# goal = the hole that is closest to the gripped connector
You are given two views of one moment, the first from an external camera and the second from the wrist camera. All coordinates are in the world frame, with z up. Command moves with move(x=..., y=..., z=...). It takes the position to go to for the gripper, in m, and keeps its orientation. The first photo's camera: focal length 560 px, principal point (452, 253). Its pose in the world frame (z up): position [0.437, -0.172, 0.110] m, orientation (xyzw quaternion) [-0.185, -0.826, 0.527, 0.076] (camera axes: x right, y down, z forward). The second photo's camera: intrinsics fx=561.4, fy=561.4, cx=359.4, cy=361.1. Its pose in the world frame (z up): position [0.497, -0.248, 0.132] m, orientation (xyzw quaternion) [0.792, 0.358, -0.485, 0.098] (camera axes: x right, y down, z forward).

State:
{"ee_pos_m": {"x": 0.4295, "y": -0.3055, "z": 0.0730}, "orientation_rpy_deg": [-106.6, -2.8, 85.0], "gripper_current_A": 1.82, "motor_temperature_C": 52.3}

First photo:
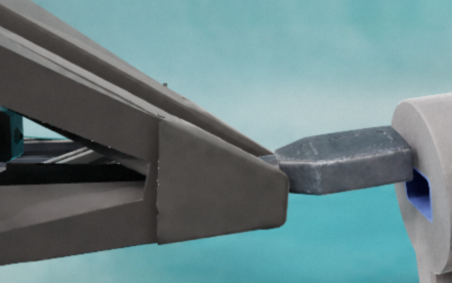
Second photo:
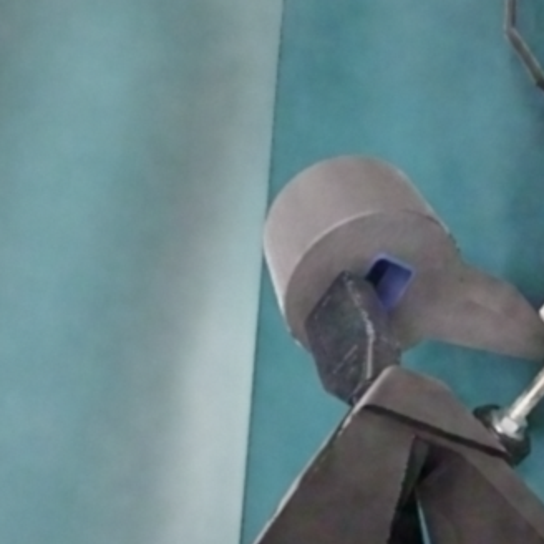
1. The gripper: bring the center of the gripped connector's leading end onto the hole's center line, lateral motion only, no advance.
move(x=0.4295, y=-0.3017, z=0.0638)
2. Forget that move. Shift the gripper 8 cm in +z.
move(x=0.4295, y=-0.3055, z=0.1530)
